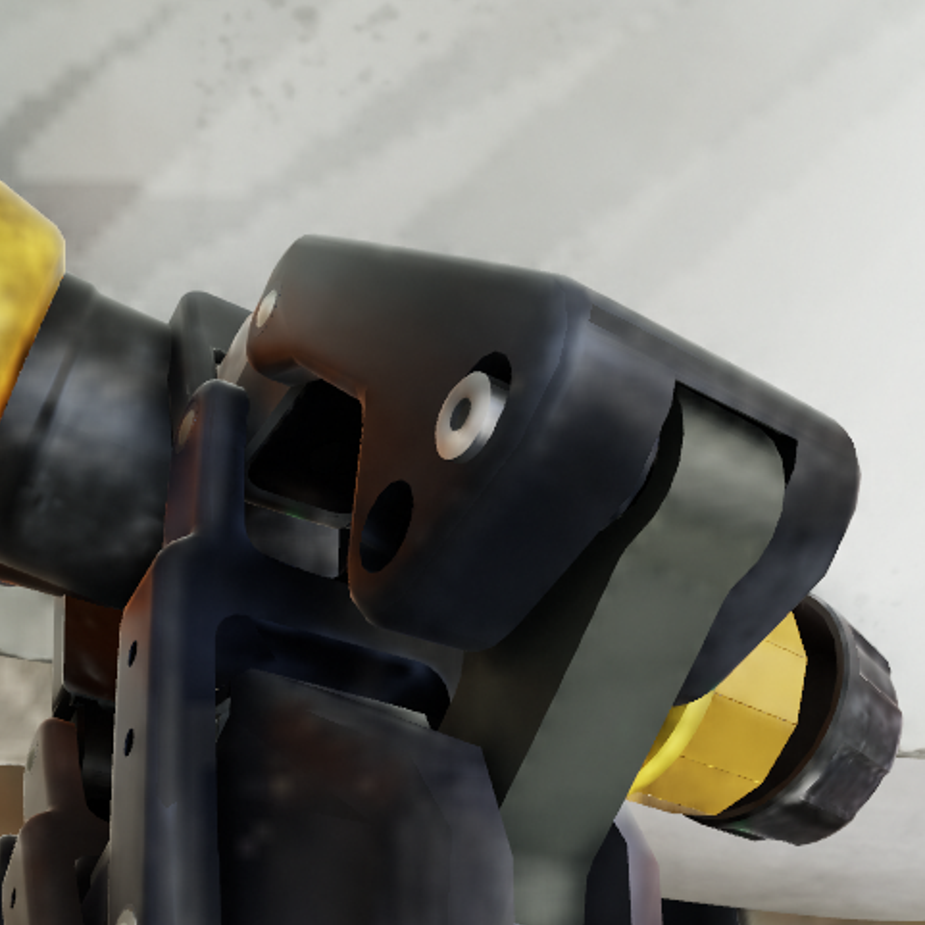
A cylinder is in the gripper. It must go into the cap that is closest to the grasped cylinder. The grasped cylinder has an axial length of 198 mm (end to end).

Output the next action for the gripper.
Swing the cylinder's tail end 7 degrees up in the image, pivoting on its leading end. Move the cylinder 2.5 mm up in the image and 8.4 mm farther from the camera. Then slide it straight in.
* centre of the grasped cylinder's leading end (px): (715, 699)
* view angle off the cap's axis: 49 degrees
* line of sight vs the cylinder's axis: 50 degrees
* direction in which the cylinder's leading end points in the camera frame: [0.84, 0.36, 0.41]
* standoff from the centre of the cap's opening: 13.6 mm
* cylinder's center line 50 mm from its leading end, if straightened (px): (514, 580)
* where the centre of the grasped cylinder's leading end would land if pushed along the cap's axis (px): (760, 726)
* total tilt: 7 degrees
